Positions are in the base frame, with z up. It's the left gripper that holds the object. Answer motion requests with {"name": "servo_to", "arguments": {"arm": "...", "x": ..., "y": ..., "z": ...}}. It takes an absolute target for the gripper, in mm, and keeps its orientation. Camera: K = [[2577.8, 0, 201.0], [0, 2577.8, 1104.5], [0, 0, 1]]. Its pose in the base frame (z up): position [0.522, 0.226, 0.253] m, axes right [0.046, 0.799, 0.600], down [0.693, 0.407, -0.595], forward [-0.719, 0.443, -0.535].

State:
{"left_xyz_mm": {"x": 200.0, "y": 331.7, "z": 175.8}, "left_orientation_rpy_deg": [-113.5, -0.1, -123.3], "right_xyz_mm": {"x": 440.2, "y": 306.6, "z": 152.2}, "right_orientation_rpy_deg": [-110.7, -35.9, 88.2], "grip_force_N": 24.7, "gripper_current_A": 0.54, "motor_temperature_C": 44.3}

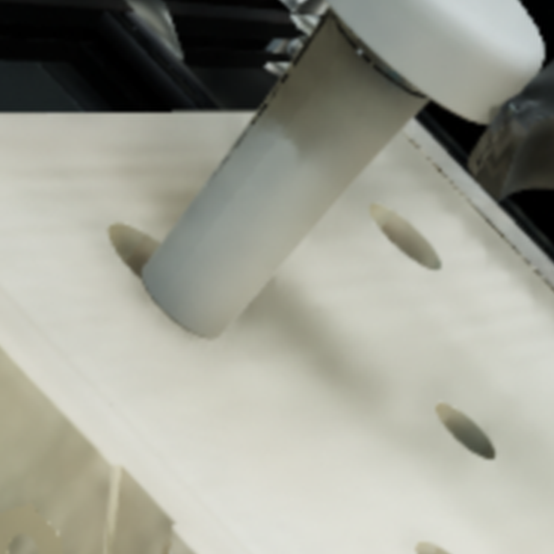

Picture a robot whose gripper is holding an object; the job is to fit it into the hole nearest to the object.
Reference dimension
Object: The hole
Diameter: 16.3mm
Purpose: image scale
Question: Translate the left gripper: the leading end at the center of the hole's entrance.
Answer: {"name": "servo_to", "arguments": {"arm": "left", "x": 190.7, "y": 328.7, "z": 174.9}}
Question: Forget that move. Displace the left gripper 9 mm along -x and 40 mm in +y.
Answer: {"name": "servo_to", "arguments": {"arm": "left", "x": 191.0, "y": 371.7, "z": 175.8}}
